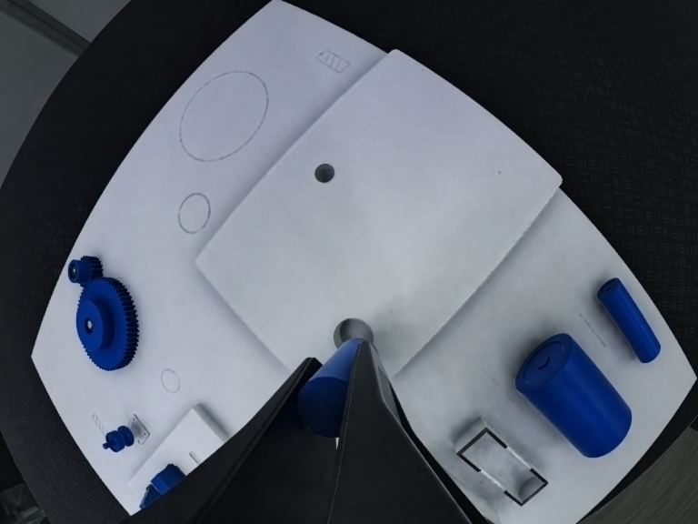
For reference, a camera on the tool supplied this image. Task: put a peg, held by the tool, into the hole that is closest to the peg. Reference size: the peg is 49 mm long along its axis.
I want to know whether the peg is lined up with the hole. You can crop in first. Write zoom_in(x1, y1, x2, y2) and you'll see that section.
zoom_in(270, 290, 420, 440)
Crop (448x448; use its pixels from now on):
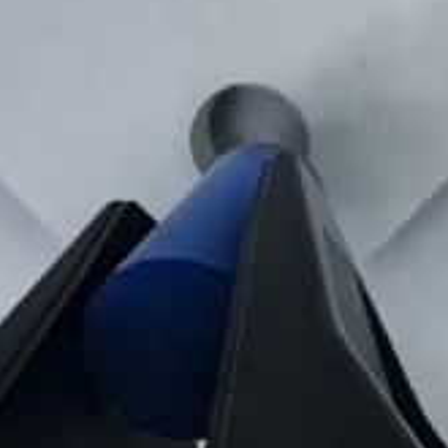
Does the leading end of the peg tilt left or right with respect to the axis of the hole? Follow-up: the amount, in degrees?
0°
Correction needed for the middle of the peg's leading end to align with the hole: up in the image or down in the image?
up
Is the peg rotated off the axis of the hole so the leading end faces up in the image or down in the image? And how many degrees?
up, 1°
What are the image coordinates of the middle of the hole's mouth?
x=248, y=142
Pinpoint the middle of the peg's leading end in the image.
x=263, y=203
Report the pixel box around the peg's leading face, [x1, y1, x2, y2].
[201, 141, 327, 262]
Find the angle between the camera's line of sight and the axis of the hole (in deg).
13°
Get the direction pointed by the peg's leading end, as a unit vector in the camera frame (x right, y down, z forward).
[0.17, 0.04, 0.98]
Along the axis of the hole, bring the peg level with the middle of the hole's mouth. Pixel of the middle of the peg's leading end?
x=278, y=178
